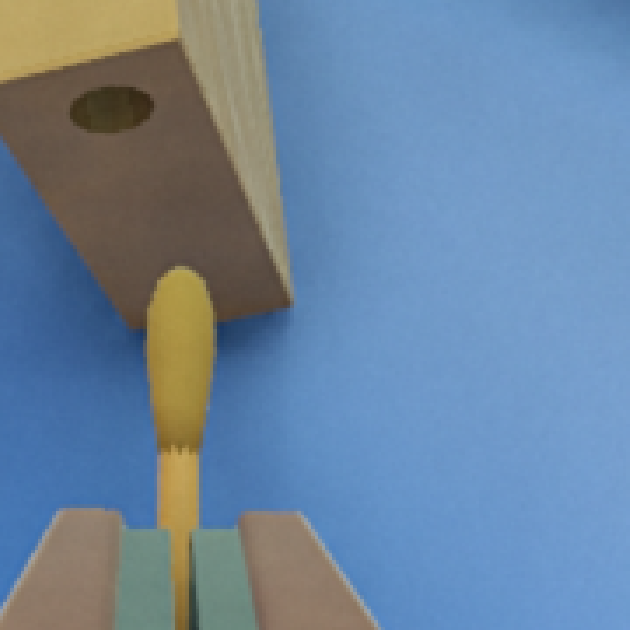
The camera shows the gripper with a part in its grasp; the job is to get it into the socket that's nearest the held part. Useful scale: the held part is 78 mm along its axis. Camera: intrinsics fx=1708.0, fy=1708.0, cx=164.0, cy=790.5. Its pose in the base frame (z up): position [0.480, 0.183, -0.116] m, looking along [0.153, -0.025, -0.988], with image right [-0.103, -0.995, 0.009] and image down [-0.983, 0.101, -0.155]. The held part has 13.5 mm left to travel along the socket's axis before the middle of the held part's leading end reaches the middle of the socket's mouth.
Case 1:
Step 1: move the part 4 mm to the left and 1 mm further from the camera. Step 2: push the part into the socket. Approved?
No. Tilt the part's rear end 6.7° to the right, pivoting on its leading end. Then make that move, and slide it straight in.

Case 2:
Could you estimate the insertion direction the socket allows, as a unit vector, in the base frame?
[1.00, 0.00, 0.00]

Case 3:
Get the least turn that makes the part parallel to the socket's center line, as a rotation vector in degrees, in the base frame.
[0, 0, 7]

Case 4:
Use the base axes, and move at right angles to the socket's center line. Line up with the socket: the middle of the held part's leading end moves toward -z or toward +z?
-z

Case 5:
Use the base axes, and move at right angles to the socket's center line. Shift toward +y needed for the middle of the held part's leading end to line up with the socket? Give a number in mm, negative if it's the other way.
+4

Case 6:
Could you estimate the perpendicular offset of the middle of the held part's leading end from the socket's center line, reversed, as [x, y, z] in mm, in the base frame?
[0.0, 3.6, -1.6]

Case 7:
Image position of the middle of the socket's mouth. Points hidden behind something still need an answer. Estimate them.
(112, 110)

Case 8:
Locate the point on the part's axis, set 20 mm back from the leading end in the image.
(178, 549)

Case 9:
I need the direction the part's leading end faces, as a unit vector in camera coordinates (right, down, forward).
[0.01, -0.99, 0.15]

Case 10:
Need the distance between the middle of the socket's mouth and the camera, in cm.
13.2 cm

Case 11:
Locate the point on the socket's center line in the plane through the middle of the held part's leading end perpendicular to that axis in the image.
(130, 286)

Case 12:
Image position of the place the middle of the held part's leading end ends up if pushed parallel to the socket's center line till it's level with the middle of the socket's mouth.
(161, 93)
